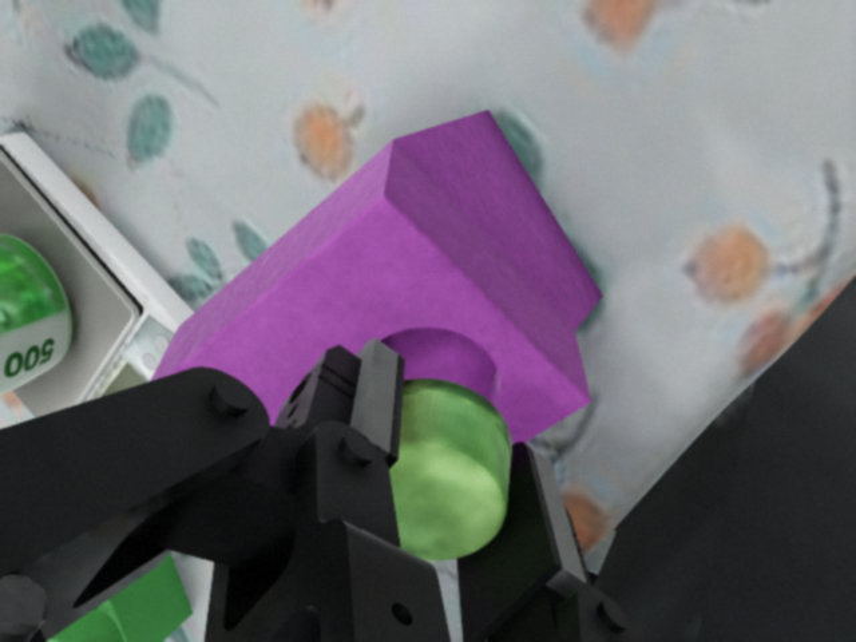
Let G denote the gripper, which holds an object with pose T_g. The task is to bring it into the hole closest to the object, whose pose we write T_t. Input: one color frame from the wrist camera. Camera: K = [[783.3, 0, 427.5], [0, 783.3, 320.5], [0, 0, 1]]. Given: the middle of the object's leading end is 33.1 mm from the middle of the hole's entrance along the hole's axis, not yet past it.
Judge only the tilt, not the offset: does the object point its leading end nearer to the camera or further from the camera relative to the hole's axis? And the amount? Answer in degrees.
1 deg further

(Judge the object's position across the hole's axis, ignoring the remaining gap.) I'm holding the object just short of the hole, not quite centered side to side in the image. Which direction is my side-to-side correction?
Leftward.

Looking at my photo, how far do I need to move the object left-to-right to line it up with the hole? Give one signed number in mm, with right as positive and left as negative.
-1 mm
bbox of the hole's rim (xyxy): [355, 327, 499, 441]

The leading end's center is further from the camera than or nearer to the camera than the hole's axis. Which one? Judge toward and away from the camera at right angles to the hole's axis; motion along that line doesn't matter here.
nearer
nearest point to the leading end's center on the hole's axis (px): (423,489)

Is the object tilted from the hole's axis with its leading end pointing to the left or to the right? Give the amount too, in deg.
6 deg right

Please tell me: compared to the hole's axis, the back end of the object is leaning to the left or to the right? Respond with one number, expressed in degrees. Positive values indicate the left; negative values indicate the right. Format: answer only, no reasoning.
6
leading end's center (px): (432,441)
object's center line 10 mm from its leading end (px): (425,478)
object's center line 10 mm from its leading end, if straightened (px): (430,479)
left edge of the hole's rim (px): (355,384)
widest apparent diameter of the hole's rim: 144 px
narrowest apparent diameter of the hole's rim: 113 px
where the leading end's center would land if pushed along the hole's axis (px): (435,342)
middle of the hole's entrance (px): (427,387)
